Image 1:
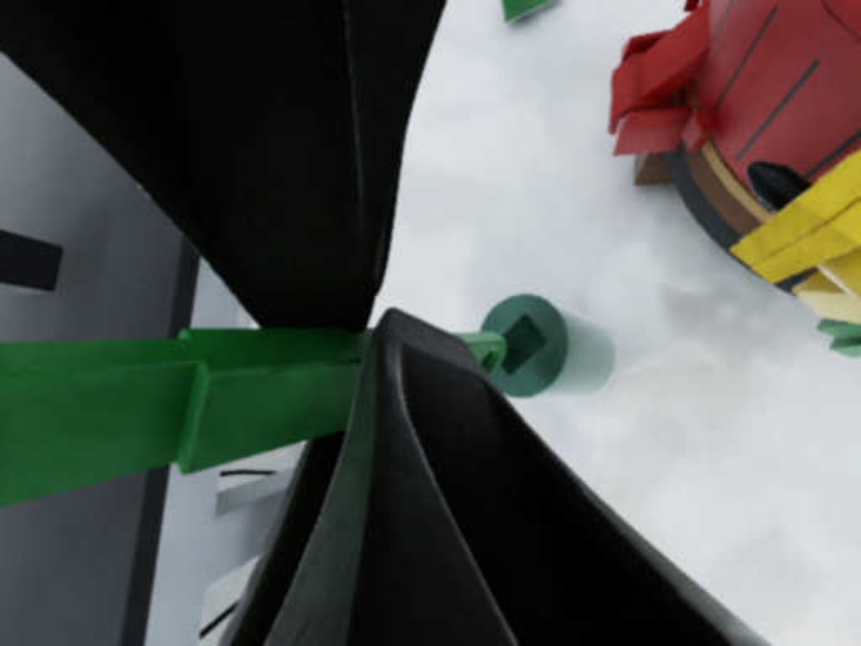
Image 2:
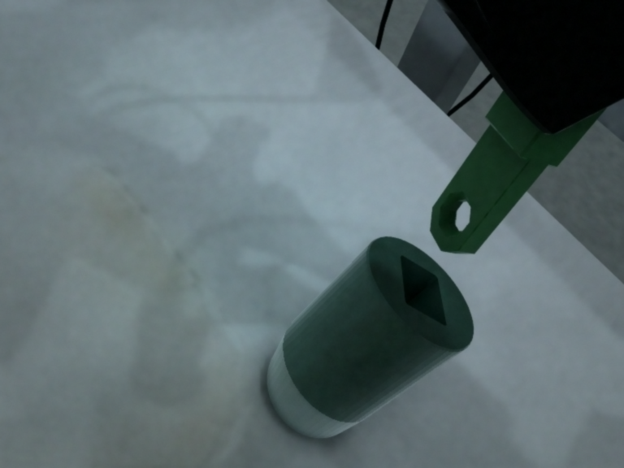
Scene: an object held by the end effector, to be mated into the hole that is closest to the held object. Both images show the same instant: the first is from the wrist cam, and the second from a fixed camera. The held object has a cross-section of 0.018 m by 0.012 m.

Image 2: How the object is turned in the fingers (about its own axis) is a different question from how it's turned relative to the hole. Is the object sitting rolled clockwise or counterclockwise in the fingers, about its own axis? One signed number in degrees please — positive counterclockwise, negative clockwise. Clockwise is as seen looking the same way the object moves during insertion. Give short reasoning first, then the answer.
Across its leading end, its midline runs from (435, 229) to (450, 256)
Square in the fingers, that would run from (439, 230) to (446, 255)
So it's rolled about 15° counterclockwise
Final answer: 15
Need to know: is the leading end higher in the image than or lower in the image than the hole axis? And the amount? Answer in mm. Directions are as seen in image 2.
Higher, 6.1 mm
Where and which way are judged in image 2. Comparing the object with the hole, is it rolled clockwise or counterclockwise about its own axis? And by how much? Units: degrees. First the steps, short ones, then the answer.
Across its leading end, its midline runs from (435, 229) to (450, 256)
Matched to the hole, that would run from (440, 230) to (445, 254)
So it's rolled about 17° counterclockwise
Final answer: Counterclockwise, 17°
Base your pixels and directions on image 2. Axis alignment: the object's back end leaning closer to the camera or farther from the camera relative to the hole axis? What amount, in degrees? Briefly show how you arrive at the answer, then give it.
If it were straight, the object would be seen about 67° from end-on
It's seen about 61° from end-on
Its back end leans 67 - 61 = 6° closer to the camera, so its leading end points farther from the camera
Final answer: Closer, 6°
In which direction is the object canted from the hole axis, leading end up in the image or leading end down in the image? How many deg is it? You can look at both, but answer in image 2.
Down, 9°
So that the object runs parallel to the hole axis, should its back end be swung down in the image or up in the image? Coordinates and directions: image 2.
Down
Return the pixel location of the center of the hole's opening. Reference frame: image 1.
(517, 344)
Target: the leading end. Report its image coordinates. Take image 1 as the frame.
(495, 357)
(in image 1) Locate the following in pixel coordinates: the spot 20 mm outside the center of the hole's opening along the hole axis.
(486, 338)
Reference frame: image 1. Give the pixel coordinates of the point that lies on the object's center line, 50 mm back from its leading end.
(397, 371)
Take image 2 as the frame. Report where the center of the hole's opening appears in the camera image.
(422, 288)
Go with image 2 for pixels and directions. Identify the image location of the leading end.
(443, 242)
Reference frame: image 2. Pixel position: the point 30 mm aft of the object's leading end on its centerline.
(508, 156)
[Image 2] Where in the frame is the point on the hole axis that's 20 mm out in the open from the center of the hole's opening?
(472, 246)
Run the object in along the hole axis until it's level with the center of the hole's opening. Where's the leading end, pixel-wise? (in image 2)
(408, 273)
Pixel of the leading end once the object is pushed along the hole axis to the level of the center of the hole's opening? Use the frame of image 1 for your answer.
(517, 360)
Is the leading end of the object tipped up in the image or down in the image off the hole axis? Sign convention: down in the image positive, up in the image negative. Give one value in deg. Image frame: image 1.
-8
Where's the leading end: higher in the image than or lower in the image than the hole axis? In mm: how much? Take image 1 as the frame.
Lower, 5.9 mm
